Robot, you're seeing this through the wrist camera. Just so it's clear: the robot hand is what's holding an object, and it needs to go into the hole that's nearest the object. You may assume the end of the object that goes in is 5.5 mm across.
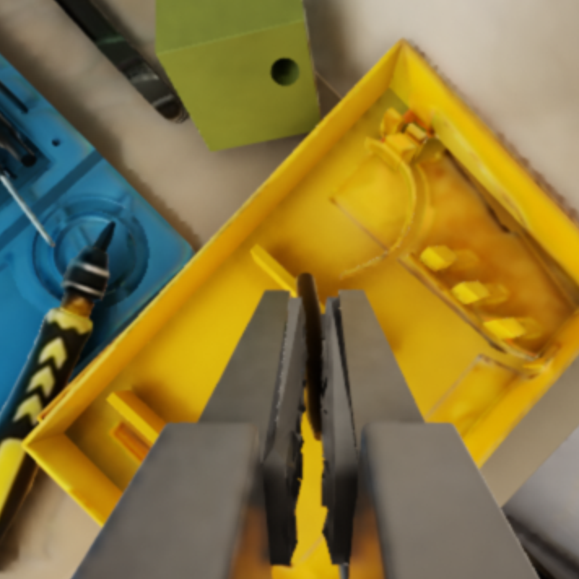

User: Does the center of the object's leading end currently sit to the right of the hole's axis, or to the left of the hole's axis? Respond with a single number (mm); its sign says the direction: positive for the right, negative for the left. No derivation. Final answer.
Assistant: -0.2

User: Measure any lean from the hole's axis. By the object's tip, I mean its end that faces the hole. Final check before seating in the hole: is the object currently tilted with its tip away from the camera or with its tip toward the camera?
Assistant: It is tilted with its tip 26° away from the camera.

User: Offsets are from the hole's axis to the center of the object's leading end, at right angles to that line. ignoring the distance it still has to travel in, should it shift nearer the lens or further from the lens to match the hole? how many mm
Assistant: further from the lens, 3.0 mm

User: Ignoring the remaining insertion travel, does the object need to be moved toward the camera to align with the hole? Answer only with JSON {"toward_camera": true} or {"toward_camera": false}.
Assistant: {"toward_camera": false}

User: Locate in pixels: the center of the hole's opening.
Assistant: (285, 72)

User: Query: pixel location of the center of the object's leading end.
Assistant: (304, 279)

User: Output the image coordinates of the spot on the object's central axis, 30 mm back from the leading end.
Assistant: (318, 378)

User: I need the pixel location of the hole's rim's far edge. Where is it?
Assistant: (286, 85)

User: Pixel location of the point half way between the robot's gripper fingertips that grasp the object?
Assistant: (314, 333)

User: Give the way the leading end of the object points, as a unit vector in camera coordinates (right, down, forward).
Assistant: [-0.11, -0.76, 0.64]

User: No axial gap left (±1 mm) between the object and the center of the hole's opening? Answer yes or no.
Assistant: No

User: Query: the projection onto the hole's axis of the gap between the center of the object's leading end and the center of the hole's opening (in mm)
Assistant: 66.8 mm

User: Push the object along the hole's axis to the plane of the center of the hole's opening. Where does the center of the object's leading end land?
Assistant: (283, 62)

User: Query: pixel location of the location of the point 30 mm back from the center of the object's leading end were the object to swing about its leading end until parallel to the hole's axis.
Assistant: (317, 403)
